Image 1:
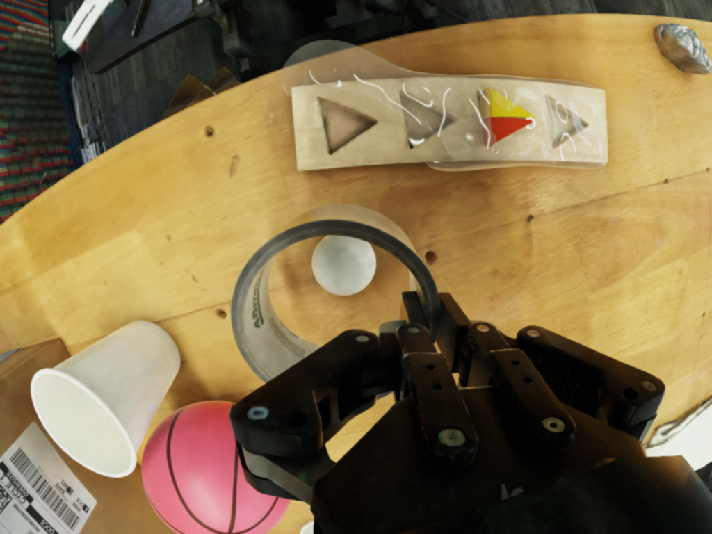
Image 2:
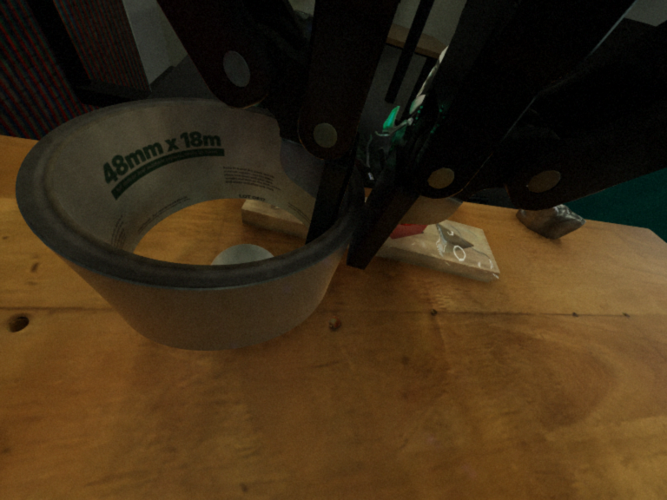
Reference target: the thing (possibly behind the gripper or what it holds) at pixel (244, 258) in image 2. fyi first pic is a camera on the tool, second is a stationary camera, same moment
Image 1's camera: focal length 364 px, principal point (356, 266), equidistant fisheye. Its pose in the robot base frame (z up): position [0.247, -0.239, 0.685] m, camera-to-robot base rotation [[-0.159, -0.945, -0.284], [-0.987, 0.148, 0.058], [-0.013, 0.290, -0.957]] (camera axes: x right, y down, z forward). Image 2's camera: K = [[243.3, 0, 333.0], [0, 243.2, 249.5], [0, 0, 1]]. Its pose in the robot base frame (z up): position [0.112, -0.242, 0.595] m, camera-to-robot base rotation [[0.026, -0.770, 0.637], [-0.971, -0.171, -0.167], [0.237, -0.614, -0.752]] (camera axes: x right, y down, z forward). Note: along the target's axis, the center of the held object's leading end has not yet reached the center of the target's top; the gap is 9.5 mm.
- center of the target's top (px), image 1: (342, 272)
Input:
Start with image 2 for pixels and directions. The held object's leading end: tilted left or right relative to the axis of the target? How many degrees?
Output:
0 deg
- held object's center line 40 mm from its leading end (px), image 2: (228, 181)
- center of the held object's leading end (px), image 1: (337, 285)
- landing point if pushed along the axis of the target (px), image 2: (236, 263)
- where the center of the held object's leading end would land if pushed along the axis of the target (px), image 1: (338, 279)
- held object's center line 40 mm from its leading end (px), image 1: (332, 315)
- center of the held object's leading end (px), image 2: (235, 252)
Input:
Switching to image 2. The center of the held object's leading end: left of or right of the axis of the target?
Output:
left
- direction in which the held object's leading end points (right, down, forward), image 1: [0.01, -0.29, 0.96]
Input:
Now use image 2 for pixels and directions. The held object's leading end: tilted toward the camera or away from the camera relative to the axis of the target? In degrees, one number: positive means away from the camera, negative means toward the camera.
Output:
0
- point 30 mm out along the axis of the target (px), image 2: (242, 216)
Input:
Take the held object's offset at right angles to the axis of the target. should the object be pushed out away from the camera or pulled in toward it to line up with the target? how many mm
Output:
pushed out away from the camera, 2.5 mm
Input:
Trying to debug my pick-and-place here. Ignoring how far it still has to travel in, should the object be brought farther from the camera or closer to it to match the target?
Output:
Farther
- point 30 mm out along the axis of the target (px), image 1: (339, 291)
